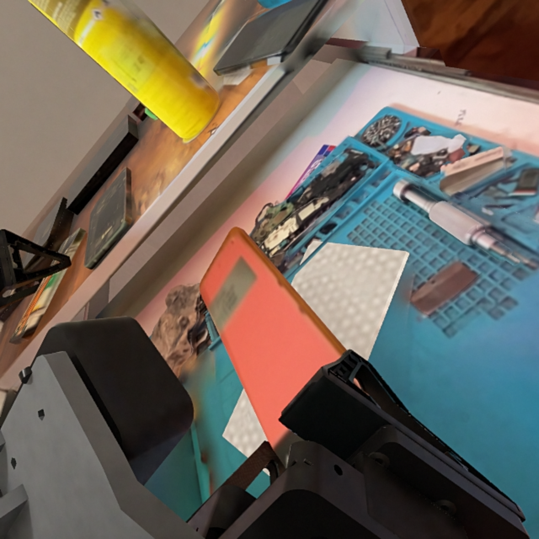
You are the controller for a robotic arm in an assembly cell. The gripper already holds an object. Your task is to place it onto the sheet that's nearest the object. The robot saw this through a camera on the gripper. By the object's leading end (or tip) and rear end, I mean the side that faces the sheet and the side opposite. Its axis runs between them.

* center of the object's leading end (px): [265, 335]
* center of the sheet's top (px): [308, 346]
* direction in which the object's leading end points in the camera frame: [0.69, 0.21, 0.69]
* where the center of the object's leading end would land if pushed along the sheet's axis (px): [311, 360]

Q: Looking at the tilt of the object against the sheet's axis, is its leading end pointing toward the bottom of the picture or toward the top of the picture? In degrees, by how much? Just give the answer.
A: up, 16°

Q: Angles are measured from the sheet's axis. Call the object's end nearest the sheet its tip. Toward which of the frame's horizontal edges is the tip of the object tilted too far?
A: Toward the top edge

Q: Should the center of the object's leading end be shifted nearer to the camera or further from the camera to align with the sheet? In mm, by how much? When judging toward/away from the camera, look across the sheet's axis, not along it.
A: further, 9 mm

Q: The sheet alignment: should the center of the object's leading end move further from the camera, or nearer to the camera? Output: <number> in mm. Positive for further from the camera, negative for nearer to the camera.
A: 9
